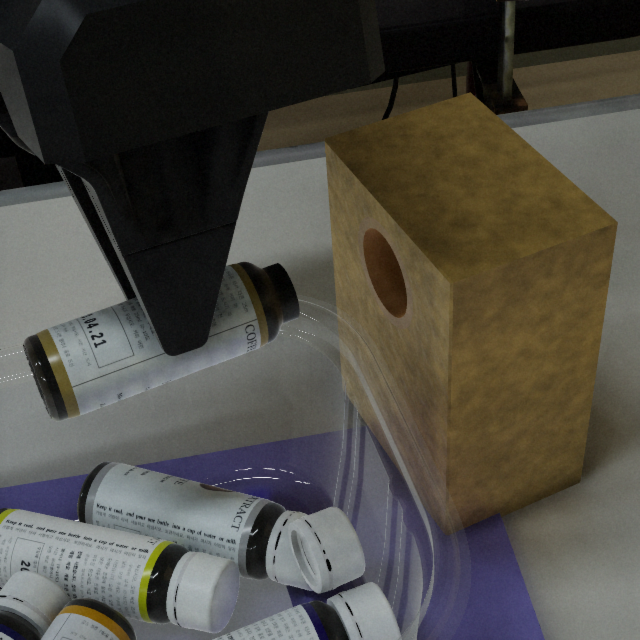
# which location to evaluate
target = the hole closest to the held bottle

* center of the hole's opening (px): [384, 273]
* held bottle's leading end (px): [287, 290]
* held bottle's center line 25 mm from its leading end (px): [201, 322]
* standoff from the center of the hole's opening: 29.8 mm
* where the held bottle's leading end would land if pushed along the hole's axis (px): [384, 256]
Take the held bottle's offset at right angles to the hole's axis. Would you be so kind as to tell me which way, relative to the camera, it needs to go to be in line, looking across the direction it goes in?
Away from the camera
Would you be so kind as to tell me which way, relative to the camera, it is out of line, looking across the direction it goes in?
Toward the camera
